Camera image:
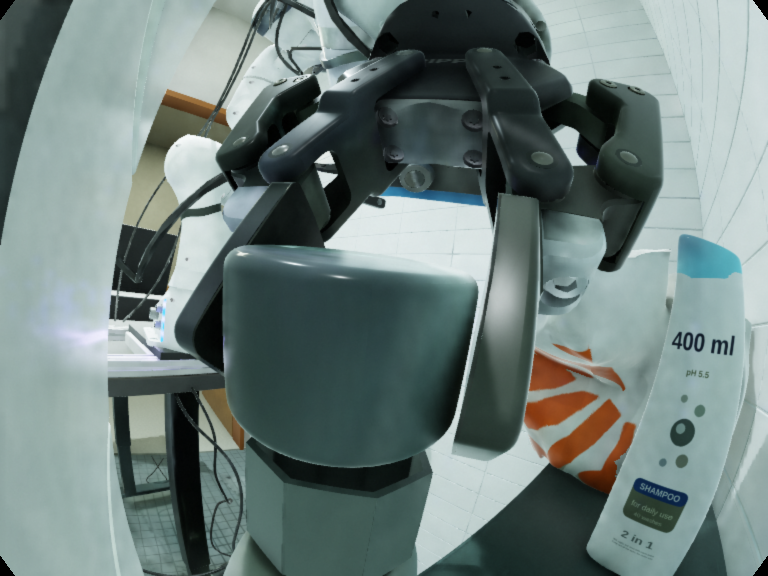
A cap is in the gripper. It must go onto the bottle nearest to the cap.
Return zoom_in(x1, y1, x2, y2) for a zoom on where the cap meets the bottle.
zoom_in(10, 126, 460, 576)
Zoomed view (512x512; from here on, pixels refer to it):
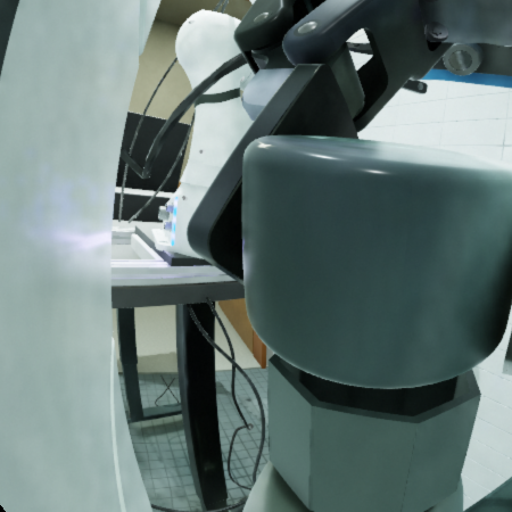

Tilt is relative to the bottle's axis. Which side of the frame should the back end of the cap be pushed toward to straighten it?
Right

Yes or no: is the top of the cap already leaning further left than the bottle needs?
yes

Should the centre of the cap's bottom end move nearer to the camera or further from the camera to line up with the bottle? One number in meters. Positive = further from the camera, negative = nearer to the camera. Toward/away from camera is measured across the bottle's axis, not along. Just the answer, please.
-0.0003

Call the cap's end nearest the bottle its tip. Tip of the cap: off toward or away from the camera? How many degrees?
Away, 12°

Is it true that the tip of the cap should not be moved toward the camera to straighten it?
No

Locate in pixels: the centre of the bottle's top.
(378, 363)

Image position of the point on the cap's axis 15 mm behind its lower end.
(387, 211)

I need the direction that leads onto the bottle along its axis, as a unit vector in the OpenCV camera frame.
[-0.15, 0.99, -0.05]

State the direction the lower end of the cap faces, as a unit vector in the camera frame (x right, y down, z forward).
[-0.12, 0.98, 0.16]

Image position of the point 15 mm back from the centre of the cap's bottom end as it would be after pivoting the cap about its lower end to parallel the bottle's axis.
(393, 209)

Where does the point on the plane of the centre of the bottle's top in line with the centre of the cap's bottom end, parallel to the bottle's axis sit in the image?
(372, 361)
